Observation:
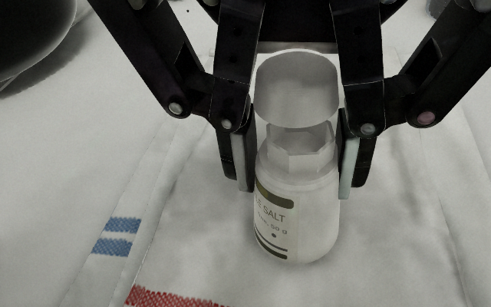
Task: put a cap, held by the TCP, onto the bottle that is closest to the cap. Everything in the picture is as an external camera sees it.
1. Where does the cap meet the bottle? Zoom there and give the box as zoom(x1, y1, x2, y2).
zoom(220, 40, 370, 190)
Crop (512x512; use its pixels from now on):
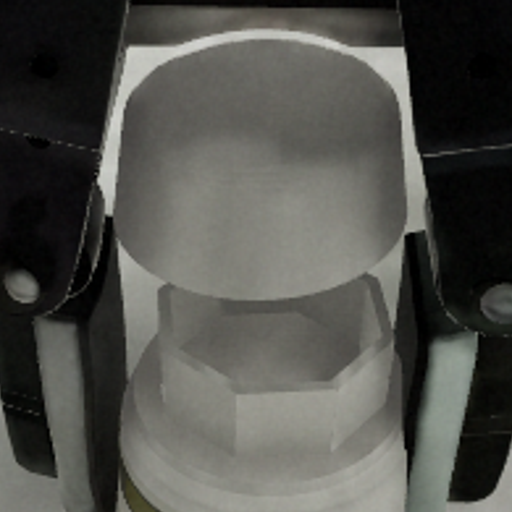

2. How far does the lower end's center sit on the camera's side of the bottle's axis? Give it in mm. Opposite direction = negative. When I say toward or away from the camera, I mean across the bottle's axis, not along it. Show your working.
Lower end at (258, 205), bottle at (272, 313)
Gap along the axis ≈ 11.4 mm
Pushed straight on, it lands at (254, 283)
Its miss has a component of 28.8 px farther from the camera
Scale that way ≈ 5.49 px/mm
Offset = 28.8 / 5.49 = 5.2 mm
Final answer: -5.2

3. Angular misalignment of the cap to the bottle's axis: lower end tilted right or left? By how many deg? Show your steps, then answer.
Lower end at (258, 205)
10 mm back along its center line: (260, 128)
If it were straight, that would be at (261, 129)
The difference has a component of 1.0 px left
At about 9.42 px/mm, that's 1.0 / 9.42 = 0.1 mm
Its tail end leans asin(0.1 / 10) = 1° that way, so its lower end points right
Final answer: Right, 1°
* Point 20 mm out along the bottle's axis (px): (281, 169)
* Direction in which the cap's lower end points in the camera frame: [0.07, 0.73, 0.68]
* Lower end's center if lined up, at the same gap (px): (277, 234)
